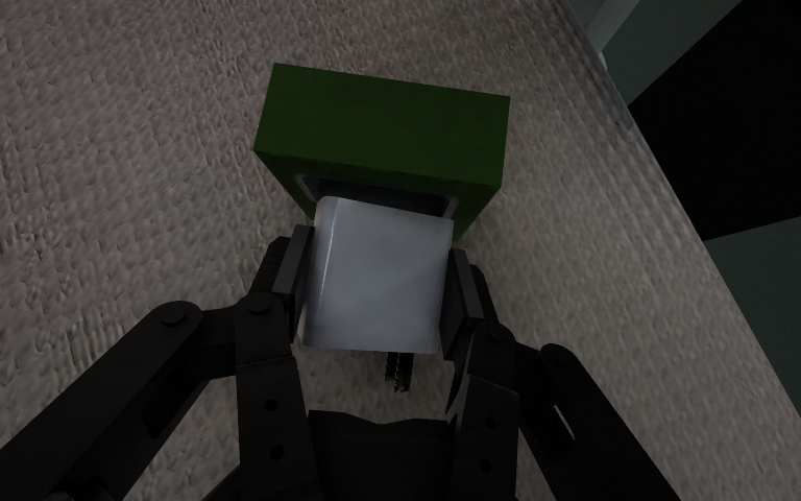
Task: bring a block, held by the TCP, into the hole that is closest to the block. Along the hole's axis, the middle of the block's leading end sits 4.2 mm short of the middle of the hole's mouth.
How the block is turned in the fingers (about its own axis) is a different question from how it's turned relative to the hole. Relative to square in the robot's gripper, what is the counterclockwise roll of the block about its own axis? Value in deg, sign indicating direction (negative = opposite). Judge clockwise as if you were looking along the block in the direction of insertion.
-11.2
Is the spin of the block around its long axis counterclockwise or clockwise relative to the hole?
Clockwise
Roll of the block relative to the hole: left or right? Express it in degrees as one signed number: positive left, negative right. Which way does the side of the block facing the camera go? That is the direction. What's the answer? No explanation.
-20.3
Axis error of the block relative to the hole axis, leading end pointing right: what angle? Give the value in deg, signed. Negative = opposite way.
-1.4
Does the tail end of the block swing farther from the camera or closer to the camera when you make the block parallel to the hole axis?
Closer
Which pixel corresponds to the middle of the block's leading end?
[384, 212]
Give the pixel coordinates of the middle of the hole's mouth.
[377, 200]
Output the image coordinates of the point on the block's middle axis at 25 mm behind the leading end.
[375, 277]
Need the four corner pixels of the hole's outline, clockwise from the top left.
[299, 174], [452, 197], [440, 221], [317, 202]
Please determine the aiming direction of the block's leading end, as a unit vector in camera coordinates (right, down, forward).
[0.14, -0.99, 0.05]
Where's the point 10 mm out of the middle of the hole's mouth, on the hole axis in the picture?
[373, 225]
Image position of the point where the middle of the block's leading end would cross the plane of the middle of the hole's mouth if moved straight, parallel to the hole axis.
[386, 202]
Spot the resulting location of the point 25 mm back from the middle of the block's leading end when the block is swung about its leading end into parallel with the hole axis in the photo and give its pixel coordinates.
[374, 276]
